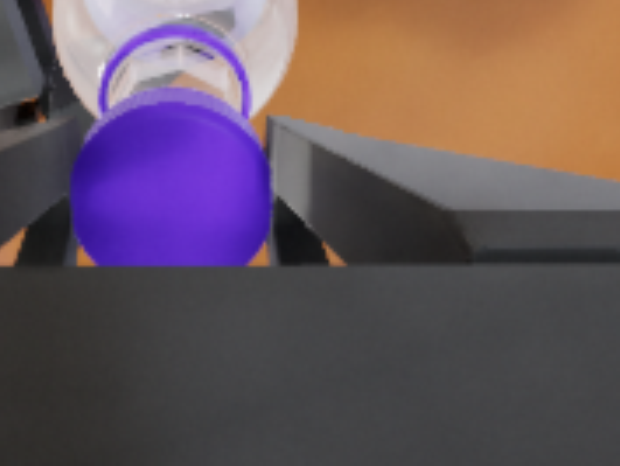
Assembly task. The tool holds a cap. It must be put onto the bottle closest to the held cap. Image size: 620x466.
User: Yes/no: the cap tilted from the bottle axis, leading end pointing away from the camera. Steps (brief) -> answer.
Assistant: If it were straight, the cap would be seen about 29° from end-on
It's seen about 22° from end-on
Its tail end leans 29 - 22 = 7° towards the camera, so its leading end points away from the camera
=> yes

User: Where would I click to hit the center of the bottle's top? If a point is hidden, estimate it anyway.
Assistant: (175, 126)

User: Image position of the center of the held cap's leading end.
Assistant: (172, 177)

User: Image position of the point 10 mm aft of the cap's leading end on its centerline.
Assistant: (171, 204)

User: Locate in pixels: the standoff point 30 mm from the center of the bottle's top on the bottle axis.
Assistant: (174, 215)

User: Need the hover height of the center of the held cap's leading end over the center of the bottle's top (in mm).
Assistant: 19.8 mm

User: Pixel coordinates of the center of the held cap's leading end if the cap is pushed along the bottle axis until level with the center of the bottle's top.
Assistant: (172, 123)

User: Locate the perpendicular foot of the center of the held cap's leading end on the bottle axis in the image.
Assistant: (174, 180)

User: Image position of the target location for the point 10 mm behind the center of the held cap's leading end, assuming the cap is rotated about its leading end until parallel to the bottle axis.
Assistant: (171, 211)
